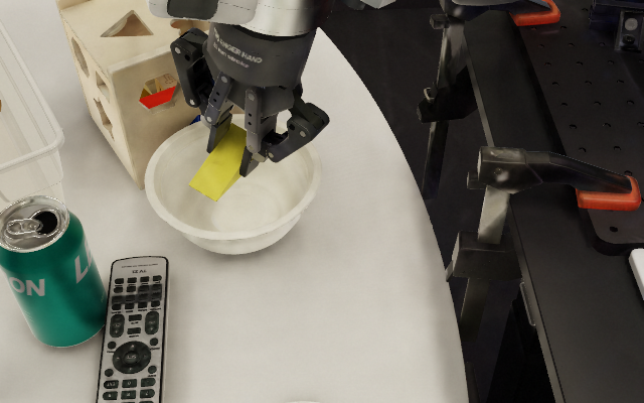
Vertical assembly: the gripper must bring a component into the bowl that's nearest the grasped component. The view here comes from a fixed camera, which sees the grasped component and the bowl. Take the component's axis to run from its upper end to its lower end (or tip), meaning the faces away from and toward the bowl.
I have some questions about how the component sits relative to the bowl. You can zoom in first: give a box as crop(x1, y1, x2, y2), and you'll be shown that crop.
crop(110, 10, 420, 320)
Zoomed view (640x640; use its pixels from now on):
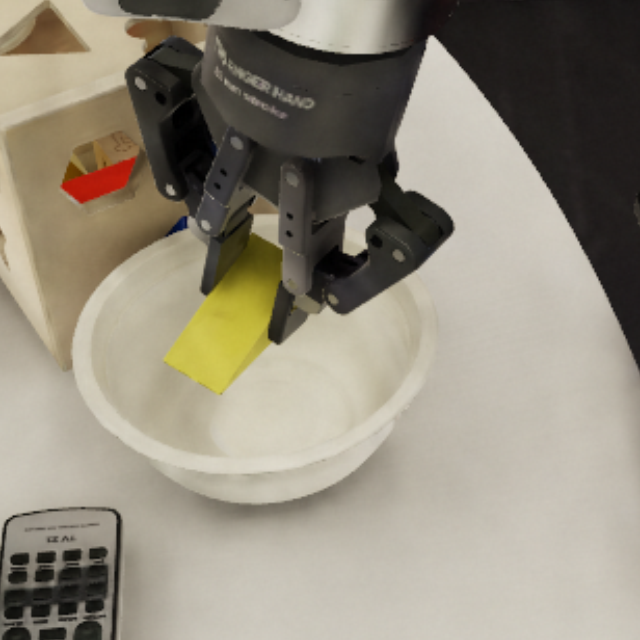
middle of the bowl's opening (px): (257, 333)
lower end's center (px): (237, 332)
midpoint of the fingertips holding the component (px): (253, 306)
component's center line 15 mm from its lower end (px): (235, 309)
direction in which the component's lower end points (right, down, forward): [-0.06, 0.60, 0.80]
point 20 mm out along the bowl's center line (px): (252, 299)
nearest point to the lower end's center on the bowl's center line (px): (254, 314)
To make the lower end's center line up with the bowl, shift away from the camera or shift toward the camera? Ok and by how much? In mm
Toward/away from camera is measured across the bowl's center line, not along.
9.4 mm away
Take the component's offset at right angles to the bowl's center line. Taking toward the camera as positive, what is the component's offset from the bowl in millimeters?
9.4 mm
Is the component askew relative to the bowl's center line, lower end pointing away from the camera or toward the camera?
away
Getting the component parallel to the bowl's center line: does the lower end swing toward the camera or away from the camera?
toward
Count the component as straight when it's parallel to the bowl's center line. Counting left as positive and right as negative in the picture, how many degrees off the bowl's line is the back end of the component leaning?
-3°
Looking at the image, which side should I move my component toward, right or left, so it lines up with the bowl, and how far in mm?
Right, 8.1 mm
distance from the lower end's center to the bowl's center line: 12.4 mm
